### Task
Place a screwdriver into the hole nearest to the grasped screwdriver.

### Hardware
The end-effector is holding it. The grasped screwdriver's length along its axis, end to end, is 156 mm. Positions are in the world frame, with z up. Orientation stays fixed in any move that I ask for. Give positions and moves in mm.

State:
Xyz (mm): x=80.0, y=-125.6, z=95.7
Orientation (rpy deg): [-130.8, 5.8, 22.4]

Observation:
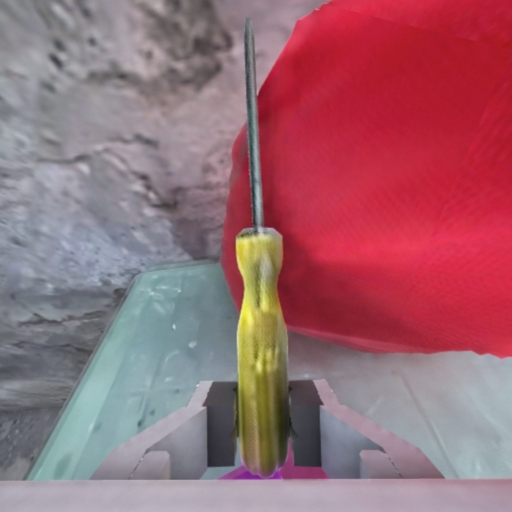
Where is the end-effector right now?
x=80.0, y=-125.6, z=95.7
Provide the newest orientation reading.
[-130.8, 5.8, 22.4]
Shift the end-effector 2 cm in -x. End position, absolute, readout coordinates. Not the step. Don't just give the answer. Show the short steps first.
Now at x=80.0, y=-125.6, z=95.7
Move by x=-20.0, y=0.0, z=0.0
x: 80.0 - 20.0 = 60.0
y: -125.6 + 0.0 = -125.6
z: 95.7 + 0.0 = 95.7
So: x=60.0, y=-125.6, z=95.7
